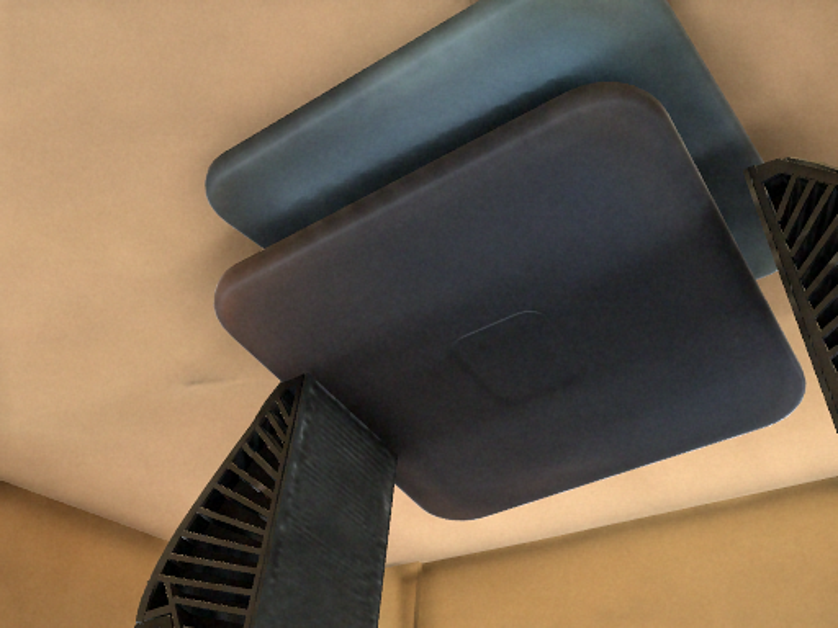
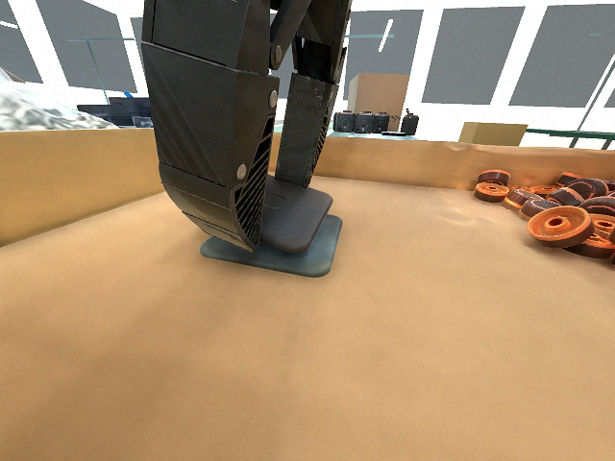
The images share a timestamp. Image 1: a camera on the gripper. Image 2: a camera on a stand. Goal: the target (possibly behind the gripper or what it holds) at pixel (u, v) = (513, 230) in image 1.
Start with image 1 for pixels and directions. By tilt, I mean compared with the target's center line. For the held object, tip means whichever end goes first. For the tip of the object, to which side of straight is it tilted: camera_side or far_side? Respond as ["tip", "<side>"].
["tip", "far_side"]

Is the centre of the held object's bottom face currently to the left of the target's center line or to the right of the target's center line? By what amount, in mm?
Left, 0.5 mm

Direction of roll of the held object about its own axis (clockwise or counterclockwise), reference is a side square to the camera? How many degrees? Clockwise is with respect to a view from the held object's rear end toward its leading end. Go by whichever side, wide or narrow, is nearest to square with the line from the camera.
Counterclockwise, 26.9°

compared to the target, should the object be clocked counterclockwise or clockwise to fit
counterclockwise

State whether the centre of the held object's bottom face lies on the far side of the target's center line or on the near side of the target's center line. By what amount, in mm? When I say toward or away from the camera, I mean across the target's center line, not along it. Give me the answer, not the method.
Far side, 11.9 mm

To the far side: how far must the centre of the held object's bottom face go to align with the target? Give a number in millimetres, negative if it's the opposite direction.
-11.9

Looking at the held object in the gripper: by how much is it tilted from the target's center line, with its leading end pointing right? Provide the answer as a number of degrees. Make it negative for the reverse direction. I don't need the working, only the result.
0.5

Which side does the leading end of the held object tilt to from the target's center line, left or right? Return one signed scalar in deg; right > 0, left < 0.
0.5
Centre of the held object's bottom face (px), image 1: (516, 345)
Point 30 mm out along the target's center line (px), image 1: (523, 395)
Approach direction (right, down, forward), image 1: [0.01, -0.83, 0.56]
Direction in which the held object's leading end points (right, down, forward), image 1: [0.04, -0.69, 0.72]
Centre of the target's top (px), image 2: (280, 229)
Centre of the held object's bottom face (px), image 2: (269, 203)
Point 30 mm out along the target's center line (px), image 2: (279, 183)
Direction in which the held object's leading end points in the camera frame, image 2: [-0.19, 0.80, 0.57]
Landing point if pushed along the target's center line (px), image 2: (269, 223)
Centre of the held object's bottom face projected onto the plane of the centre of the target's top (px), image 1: (512, 274)

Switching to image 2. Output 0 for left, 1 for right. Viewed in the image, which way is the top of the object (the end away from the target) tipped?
1

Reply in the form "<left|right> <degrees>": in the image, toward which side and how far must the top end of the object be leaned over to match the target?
left 7.7
